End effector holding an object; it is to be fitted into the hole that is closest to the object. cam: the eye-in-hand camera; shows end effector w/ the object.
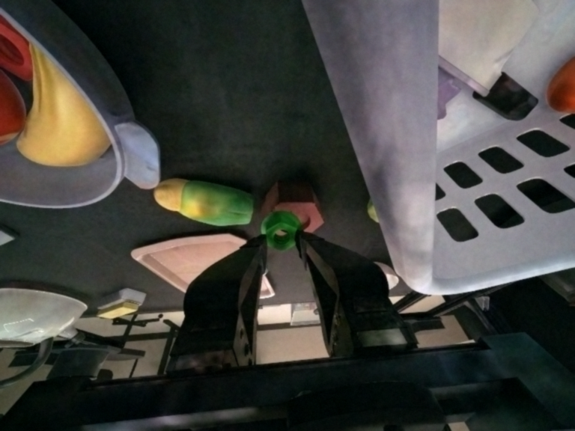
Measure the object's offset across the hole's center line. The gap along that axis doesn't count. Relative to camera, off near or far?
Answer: Near

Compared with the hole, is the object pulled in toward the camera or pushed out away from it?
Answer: Pulled in

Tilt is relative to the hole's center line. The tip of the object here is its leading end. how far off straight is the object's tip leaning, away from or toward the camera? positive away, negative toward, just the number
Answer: +21.6°

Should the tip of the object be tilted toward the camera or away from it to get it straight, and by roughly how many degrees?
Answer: Toward the camera, 21.6°
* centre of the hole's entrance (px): (293, 222)
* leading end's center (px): (281, 228)
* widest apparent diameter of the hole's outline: 34 px
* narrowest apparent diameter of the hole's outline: 22 px
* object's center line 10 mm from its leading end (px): (281, 235)
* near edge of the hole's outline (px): (292, 211)
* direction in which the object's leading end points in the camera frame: [-0.07, -0.44, 0.90]
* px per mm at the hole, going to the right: 1.0
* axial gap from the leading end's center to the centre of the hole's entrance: 23.7 mm
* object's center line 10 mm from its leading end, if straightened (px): (282, 238)
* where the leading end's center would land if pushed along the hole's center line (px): (279, 208)
